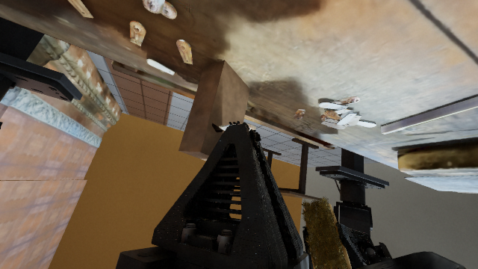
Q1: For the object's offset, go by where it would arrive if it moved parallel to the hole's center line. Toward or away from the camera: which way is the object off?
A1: Toward the camera
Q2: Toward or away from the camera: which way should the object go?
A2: Away from the camera
